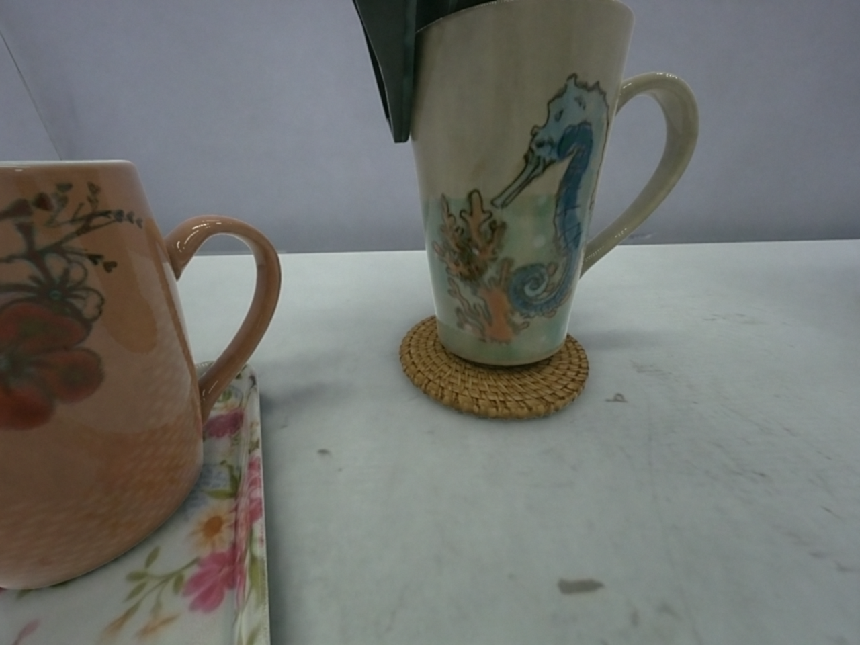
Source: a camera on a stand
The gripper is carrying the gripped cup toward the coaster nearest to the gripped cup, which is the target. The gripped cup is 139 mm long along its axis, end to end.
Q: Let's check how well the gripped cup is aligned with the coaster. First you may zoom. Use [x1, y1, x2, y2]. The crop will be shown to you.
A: [220, 0, 740, 520]
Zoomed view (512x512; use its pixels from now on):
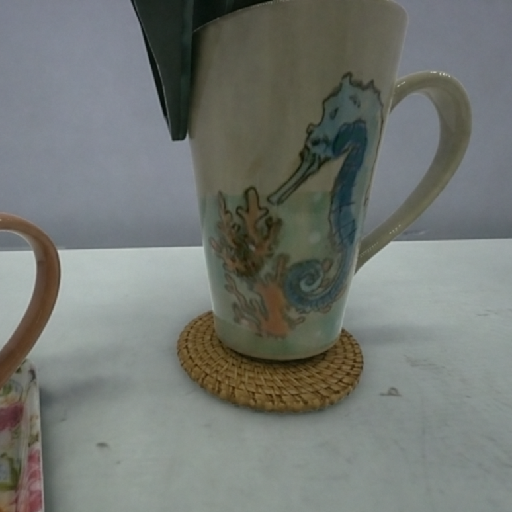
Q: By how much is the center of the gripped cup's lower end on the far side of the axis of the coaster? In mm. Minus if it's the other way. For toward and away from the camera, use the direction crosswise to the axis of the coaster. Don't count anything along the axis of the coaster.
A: 11.1
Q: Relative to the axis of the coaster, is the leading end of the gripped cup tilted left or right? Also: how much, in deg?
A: 4 degrees right
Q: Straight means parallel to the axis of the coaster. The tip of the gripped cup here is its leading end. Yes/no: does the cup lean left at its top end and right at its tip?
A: yes
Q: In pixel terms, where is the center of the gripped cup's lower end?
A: (275, 326)
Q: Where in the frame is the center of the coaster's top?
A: (269, 339)
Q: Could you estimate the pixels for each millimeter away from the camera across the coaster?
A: 0.9
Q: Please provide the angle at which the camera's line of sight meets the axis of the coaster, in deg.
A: 58
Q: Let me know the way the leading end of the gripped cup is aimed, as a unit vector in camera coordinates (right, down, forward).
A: [0.07, 0.90, 0.44]
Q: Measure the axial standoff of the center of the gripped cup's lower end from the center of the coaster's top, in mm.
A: 3.0
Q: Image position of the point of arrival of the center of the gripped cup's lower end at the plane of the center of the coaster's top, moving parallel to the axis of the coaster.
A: (274, 331)
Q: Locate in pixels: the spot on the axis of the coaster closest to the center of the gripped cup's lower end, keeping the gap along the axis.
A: (269, 335)
